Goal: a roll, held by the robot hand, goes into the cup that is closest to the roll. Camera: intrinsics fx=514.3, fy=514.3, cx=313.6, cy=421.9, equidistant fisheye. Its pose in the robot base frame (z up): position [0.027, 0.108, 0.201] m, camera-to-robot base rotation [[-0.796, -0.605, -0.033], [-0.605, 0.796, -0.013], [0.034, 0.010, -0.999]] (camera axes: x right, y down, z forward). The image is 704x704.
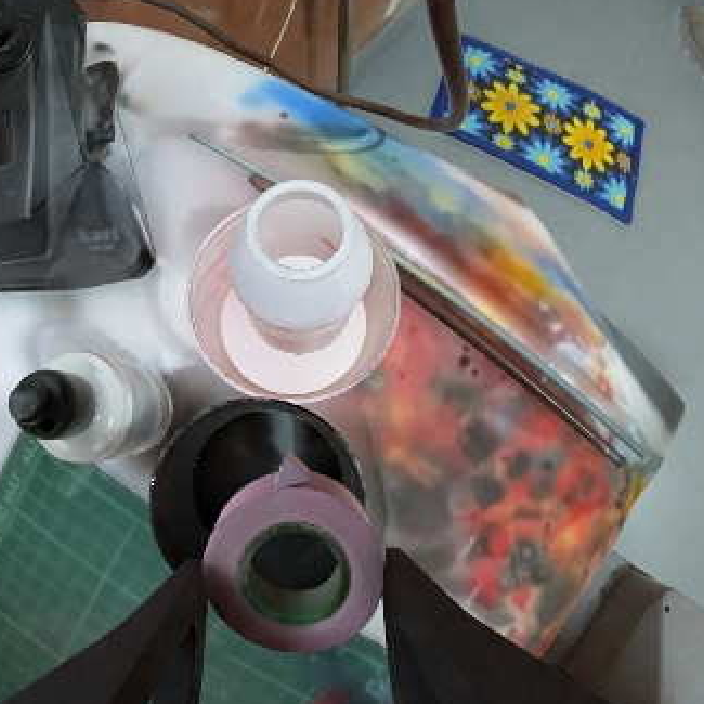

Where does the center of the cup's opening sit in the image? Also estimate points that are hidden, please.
(256, 509)
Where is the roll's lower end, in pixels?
(293, 549)
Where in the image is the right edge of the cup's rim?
(364, 508)
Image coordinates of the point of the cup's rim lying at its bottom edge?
(258, 610)
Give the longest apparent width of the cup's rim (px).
214
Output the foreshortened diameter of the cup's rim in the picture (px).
207
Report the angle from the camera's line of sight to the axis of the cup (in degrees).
11.2
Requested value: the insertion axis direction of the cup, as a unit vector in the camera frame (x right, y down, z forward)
[-0.03, -0.01, 1.00]
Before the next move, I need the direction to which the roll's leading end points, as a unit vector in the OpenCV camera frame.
[-0.03, -0.09, 1.00]
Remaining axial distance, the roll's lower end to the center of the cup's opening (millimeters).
Can't tell exactly when looking along the axis: probably 5 to 21 mm. A look from the side would settle it.
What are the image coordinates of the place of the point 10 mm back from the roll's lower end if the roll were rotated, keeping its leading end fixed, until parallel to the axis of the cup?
(293, 559)
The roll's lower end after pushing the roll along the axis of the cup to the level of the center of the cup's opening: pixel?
(293, 534)
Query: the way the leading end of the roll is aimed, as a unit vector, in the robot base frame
[0.04, -0.06, -1.00]
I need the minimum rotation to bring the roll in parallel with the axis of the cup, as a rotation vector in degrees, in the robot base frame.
[4, 2, 0]
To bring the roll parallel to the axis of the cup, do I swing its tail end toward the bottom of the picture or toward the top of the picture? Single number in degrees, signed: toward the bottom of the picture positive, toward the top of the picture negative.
-4.3
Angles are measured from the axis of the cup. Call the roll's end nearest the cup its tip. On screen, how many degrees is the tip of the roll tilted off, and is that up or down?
4.3°, up
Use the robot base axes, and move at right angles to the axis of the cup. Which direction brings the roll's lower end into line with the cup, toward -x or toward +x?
+x
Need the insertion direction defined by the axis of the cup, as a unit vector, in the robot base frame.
[0.00, 0.00, -1.00]
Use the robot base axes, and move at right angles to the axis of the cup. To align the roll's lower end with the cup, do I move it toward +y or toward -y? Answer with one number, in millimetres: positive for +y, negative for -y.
0
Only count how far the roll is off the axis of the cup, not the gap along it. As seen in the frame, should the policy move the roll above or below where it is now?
Above
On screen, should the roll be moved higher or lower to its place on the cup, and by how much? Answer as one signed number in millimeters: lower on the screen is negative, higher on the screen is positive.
+8 mm
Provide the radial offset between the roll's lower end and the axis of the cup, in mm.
13
